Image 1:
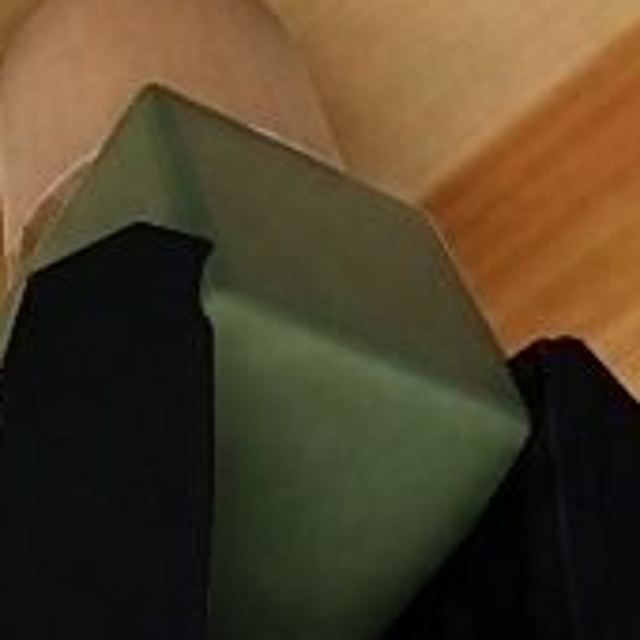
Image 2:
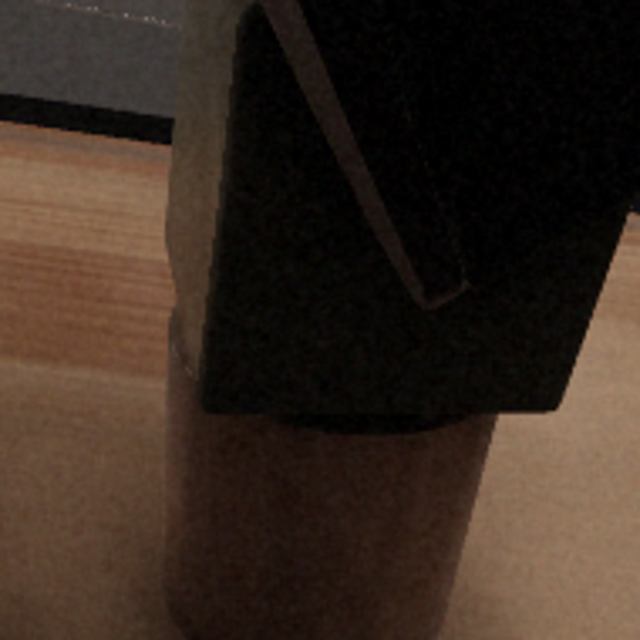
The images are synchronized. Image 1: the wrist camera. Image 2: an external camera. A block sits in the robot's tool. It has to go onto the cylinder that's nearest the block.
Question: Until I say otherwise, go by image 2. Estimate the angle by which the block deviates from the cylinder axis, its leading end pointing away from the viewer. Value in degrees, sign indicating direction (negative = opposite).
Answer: 1
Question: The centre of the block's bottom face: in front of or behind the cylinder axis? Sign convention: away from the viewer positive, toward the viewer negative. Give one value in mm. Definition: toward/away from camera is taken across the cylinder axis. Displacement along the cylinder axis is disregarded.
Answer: 0
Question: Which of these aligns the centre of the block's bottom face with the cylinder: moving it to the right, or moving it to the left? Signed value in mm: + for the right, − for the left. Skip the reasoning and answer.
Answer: 0
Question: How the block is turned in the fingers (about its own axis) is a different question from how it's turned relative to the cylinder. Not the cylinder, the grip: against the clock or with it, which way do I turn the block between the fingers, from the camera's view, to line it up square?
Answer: against
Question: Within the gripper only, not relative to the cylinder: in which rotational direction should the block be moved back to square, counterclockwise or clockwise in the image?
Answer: Counterclockwise
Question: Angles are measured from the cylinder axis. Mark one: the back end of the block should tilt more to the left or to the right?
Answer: left
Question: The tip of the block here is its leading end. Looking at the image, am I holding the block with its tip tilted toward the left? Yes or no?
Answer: Yes
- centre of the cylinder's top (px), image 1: (193, 281)
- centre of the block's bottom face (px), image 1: (199, 287)
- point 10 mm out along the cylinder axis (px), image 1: (212, 359)
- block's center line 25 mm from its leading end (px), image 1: (263, 502)
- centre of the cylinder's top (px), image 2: (340, 331)
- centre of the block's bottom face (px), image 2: (347, 319)
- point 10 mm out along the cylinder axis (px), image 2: (357, 222)
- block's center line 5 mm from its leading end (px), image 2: (357, 266)
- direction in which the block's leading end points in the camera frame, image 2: [-0.15, 0.82, 0.55]
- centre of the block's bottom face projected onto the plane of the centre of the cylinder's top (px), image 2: (345, 332)
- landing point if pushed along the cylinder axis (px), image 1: (197, 277)
